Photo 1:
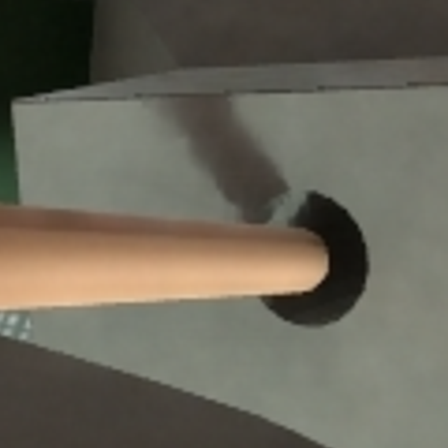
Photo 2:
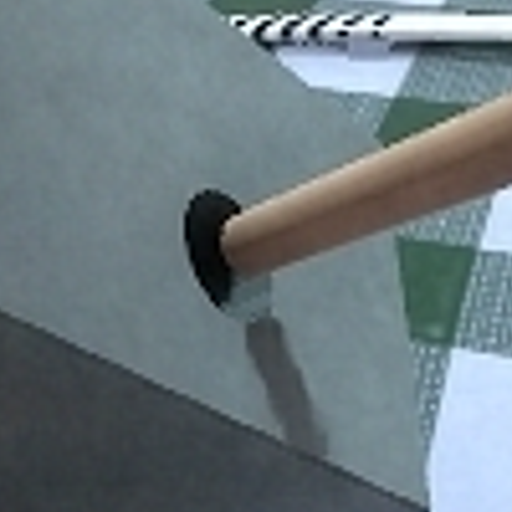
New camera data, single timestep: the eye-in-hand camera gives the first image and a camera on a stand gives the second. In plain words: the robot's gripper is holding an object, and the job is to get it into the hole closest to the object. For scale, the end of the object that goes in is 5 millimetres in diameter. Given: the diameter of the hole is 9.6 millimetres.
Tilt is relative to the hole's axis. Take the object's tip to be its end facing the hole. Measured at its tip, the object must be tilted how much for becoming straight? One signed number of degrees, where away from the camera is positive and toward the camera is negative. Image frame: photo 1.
-10°
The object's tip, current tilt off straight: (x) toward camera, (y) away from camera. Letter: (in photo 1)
y
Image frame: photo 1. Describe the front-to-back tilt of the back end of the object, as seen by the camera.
Leaning toward the camera
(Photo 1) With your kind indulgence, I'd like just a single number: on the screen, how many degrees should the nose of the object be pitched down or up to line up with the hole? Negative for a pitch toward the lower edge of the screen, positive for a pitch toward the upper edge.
+6°
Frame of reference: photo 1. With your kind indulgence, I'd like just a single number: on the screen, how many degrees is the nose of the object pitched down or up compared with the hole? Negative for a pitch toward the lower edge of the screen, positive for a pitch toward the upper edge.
-6°
